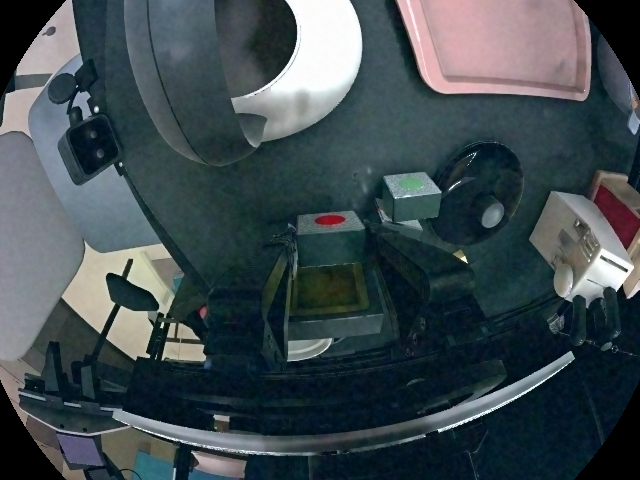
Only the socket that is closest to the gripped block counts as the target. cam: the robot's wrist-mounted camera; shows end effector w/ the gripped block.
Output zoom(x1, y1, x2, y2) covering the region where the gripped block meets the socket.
zoom(240, 190, 400, 350)
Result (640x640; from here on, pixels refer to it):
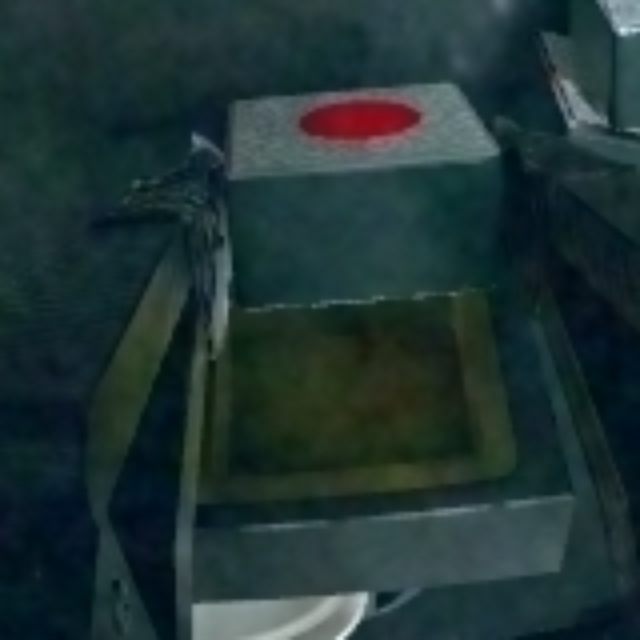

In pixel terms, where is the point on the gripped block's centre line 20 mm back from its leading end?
[354, 131]

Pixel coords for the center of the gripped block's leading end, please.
[360, 254]

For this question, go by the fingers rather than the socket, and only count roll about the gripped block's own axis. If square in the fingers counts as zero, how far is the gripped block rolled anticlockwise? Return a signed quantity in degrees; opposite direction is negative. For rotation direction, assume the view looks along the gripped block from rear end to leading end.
1

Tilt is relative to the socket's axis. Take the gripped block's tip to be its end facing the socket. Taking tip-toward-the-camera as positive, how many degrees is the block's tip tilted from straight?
19 degrees

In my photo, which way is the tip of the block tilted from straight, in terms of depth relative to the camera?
Toward the camera

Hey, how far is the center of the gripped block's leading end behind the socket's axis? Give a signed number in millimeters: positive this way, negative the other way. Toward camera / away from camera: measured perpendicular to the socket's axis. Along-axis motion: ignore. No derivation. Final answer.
11.1

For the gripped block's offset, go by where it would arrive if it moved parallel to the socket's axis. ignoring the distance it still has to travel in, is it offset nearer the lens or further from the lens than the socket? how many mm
further from the lens, 11.1 mm

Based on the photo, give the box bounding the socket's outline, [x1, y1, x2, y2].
[210, 271, 489, 479]

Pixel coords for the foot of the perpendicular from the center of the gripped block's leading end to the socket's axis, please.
[336, 308]

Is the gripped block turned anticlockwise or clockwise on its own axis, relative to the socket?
anticlockwise

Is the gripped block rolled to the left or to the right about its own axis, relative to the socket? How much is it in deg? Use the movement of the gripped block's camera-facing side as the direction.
right, 3 degrees

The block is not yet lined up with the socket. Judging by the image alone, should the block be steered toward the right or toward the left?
Toward the left

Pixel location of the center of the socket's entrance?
[343, 368]

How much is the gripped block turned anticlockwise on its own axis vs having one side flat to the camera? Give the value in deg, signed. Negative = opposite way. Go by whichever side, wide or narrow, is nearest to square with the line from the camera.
5

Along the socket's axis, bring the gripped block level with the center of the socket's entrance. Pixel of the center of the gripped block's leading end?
[365, 314]

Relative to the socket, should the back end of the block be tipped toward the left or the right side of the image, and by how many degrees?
Toward the left side, 3 degrees
